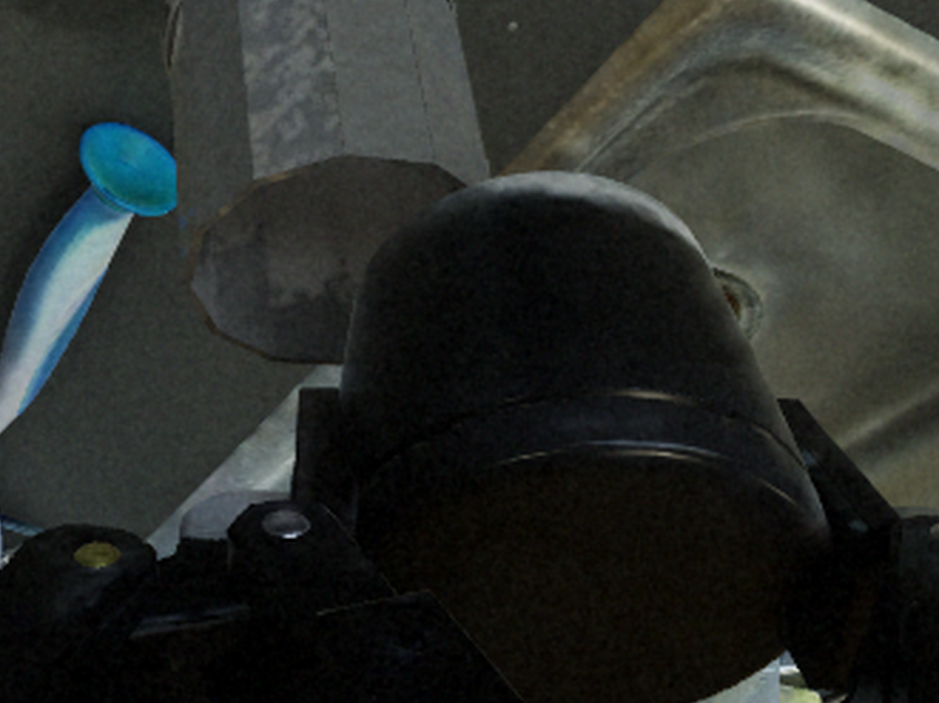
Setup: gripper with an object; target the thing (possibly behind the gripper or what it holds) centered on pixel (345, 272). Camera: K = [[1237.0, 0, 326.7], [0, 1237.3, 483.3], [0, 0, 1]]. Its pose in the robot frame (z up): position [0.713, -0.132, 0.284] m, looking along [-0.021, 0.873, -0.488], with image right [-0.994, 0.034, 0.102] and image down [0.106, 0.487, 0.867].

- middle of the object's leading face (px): (527, 313)
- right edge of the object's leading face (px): (708, 288)
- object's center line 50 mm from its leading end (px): (565, 604)
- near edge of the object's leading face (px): (515, 168)
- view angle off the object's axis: 43 deg
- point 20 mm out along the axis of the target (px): (361, 381)
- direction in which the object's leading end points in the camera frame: [0.01, -0.77, 0.64]
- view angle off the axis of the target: 51 deg
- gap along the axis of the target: 14.2 mm
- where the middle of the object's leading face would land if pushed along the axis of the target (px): (510, 236)
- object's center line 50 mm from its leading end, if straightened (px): (600, 637)
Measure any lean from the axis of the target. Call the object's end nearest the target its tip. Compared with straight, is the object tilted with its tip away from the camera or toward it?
It's tilted with its tip away from the camera.
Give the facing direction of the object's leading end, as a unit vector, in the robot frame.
[-0.11, 0.18, -0.98]
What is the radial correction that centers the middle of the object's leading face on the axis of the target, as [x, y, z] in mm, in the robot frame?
[24.7, 4.3, 0.0]
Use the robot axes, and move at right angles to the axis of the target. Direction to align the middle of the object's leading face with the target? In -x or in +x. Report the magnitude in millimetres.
+x, 24.7 mm
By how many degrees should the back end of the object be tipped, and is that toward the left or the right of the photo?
5°, toward the right.
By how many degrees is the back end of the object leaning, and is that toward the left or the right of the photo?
5°, toward the left.
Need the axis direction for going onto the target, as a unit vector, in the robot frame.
[0.00, 0.00, -1.00]
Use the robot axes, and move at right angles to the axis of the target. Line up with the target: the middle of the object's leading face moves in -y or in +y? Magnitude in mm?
+y, 4.3 mm
